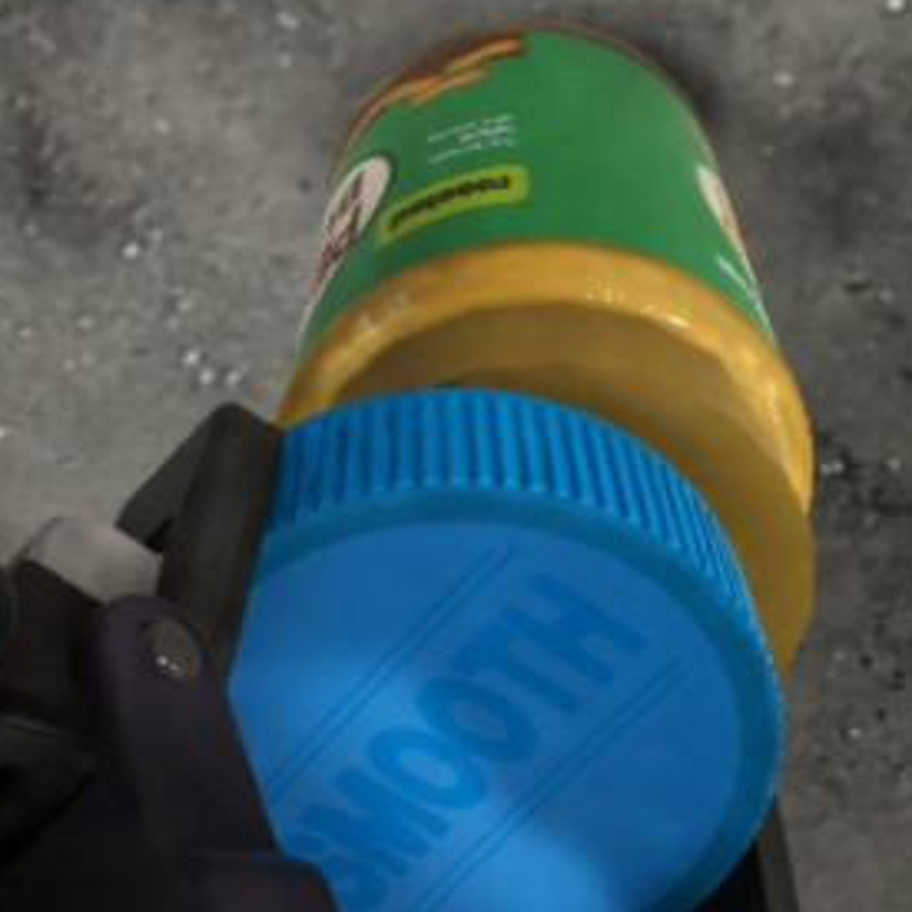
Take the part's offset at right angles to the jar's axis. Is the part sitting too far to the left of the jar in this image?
Yes
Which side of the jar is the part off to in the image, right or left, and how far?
Left, 11.6 mm
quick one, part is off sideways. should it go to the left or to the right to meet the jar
to the right
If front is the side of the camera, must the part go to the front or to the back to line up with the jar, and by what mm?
To the front, 2.3 mm.
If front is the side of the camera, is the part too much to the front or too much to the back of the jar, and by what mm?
Too much to the back, 2.3 mm.
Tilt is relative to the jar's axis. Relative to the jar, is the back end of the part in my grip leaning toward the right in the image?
Yes
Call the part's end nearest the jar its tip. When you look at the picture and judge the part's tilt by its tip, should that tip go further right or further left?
The tip should go further right.
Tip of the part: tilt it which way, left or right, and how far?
3° to the right
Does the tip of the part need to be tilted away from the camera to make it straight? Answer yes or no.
no
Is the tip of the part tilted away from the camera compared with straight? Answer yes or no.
yes
